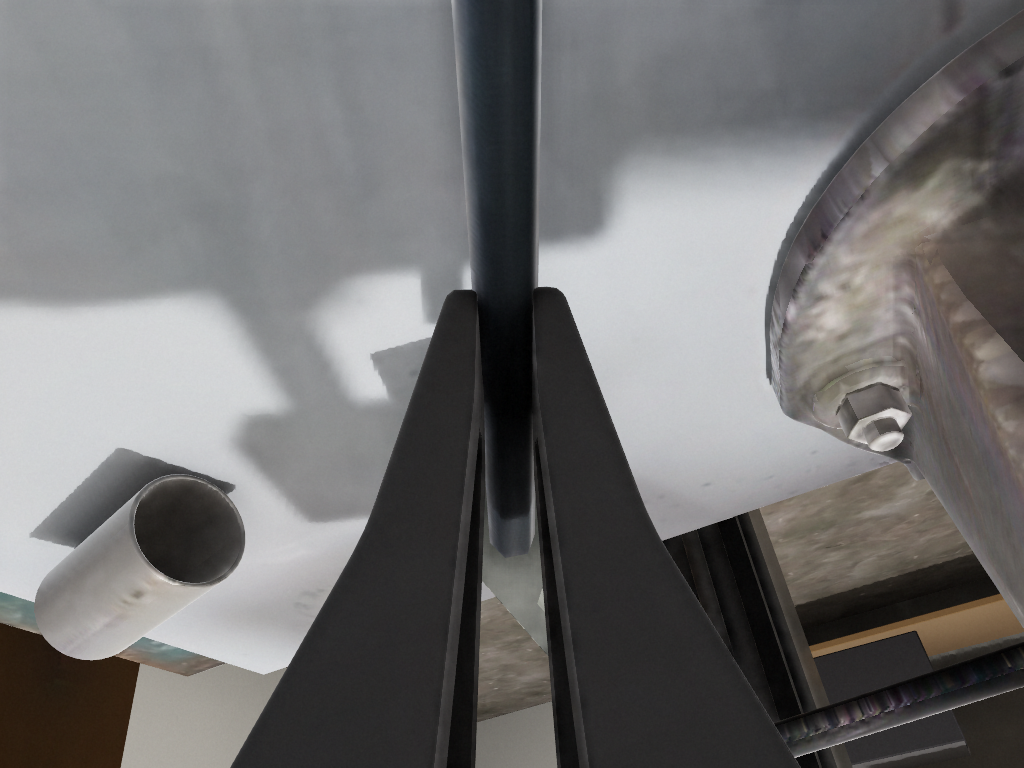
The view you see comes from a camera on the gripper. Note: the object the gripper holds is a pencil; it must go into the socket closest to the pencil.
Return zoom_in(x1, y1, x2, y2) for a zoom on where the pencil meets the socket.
zoom_in(350, 400, 690, 740)
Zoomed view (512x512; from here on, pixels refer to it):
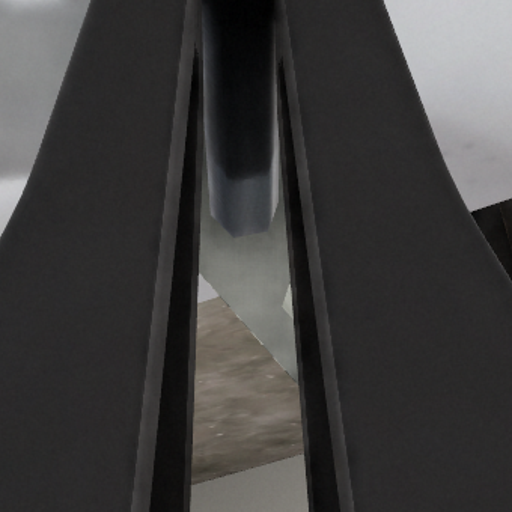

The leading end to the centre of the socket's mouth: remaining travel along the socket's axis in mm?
Unclear when looking along the axis: probably 2 to 17 mm. A look from the side would help.

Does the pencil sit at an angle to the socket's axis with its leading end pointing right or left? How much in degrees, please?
Right, 1°
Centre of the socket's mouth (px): (318, 298)
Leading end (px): (244, 209)
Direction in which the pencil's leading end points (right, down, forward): [0.02, 0.67, 0.74]
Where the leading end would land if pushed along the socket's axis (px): (244, 201)

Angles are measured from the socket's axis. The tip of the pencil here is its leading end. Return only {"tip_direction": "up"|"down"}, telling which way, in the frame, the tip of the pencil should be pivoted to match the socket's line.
{"tip_direction": "up"}

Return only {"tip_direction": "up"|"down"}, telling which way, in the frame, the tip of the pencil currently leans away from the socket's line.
{"tip_direction": "down"}

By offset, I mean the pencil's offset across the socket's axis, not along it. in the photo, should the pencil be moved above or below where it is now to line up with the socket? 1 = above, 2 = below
2
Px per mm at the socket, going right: 8.6
